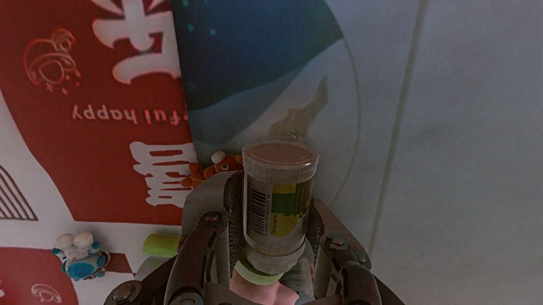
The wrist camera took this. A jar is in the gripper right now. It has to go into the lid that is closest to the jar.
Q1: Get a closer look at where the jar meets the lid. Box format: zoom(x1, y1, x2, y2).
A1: zoom(200, 85, 420, 305)
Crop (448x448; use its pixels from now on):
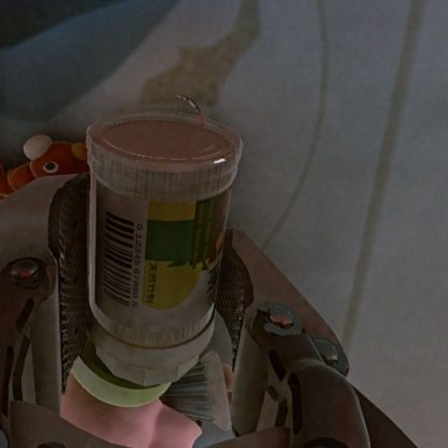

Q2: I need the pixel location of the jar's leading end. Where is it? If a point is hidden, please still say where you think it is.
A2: x=147, y=334

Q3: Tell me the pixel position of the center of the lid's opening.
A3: x=128, y=329

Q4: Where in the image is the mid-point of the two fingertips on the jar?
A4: x=154, y=235

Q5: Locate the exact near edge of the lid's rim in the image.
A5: x=108, y=374

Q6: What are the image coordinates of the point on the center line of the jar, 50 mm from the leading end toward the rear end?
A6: x=158, y=207

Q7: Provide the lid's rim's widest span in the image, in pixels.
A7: 109 px

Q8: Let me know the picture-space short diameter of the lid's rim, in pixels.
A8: 87 px

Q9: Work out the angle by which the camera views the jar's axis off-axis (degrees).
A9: 42°

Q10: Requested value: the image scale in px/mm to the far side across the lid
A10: 2.2

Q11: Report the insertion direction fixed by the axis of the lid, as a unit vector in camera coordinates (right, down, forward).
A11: [-0.29, 0.88, 0.37]

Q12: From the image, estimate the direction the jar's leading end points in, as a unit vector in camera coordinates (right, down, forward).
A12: [-0.06, 0.93, 0.35]

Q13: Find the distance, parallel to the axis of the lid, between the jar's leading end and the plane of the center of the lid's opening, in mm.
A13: 6.6 mm

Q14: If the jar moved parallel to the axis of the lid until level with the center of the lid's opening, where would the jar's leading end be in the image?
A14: x=142, y=347

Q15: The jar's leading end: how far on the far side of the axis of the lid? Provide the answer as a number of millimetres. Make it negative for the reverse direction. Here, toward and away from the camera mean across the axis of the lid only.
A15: -4.3

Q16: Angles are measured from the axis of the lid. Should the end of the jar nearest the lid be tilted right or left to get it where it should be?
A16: left
